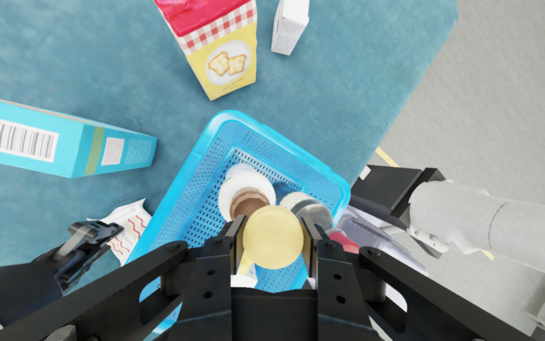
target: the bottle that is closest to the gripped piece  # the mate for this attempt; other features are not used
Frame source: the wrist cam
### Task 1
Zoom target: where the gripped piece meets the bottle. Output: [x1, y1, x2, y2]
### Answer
[190, 160, 320, 290]
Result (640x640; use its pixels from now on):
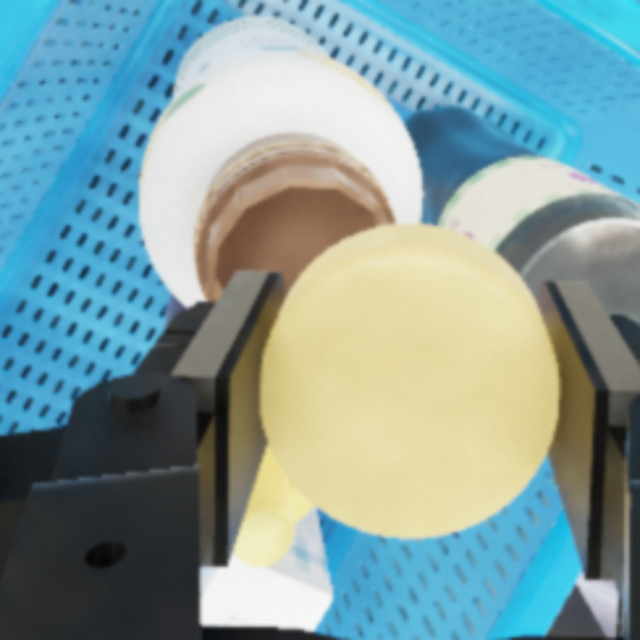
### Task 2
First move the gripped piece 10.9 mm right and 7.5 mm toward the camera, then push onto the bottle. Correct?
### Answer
No. That move goes the wrong way. Swing the gripped piece's tail end 12.3° right and 5.6° away from the camera, pivoting on its leading end. Move the gripped piece 10.9 mm left and 7.5 mm toward the camera. Then push it straight on.
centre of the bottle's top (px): (305, 273)
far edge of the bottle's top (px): (338, 358)
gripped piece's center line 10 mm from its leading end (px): (409, 386)
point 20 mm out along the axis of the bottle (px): (318, 320)
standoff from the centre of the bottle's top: 26.9 mm
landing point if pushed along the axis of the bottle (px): (377, 285)
